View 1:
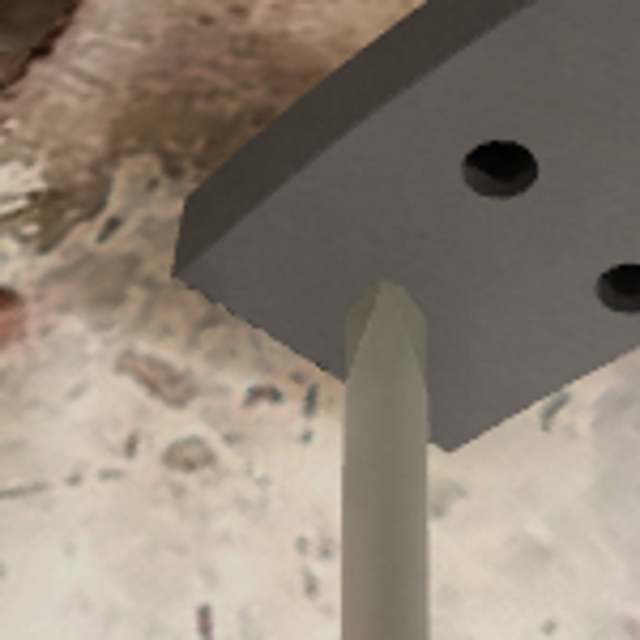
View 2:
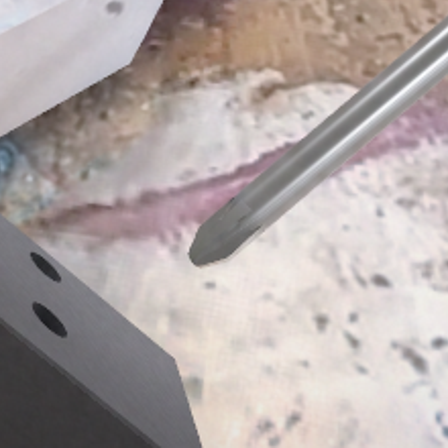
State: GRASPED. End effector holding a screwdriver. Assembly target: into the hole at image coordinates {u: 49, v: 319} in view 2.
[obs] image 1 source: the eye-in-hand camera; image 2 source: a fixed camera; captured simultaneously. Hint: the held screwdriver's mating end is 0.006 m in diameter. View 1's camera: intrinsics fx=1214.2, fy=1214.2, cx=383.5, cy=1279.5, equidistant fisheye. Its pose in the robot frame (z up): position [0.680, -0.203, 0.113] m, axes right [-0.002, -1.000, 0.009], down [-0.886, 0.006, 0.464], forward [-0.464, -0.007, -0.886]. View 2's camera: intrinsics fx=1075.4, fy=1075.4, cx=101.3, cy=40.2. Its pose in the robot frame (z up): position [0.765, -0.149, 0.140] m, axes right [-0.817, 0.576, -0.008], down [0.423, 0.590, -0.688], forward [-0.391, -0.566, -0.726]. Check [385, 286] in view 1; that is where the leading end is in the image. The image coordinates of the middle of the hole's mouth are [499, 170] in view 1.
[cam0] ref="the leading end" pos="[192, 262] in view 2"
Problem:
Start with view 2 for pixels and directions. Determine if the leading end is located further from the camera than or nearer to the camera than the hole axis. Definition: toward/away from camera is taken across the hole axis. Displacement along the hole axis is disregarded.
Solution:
Nearer

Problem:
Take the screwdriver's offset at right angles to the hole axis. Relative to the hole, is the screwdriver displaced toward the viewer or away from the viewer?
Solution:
Toward the viewer

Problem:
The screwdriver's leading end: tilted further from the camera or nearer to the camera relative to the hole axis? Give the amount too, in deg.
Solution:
Nearer, 13.0 deg

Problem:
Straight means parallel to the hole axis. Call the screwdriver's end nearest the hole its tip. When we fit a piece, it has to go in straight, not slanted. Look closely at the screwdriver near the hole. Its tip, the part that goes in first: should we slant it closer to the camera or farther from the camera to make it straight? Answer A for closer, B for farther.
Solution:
B

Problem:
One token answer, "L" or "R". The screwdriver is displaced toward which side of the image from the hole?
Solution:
R

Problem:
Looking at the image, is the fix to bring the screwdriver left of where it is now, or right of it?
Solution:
The fix is to bring it left.

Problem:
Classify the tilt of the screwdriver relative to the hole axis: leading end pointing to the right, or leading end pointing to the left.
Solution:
Left

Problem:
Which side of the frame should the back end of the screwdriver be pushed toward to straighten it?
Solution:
Left
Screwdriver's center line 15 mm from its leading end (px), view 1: [385, 442]
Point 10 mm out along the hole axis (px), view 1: [507, 228]
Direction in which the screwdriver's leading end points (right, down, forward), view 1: [0.00, -0.99, -0.14]
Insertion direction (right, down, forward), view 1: [-0.01, -0.99, 0.11]
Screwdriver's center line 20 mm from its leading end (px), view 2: [307, 164]
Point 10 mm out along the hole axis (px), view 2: [98, 267]
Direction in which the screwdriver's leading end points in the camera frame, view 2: [-0.77, 0.62, -0.12]
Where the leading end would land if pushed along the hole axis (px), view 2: [87, 373]
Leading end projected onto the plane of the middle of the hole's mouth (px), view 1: [383, 159]

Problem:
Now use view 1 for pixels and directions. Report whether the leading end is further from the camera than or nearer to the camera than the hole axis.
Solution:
Nearer
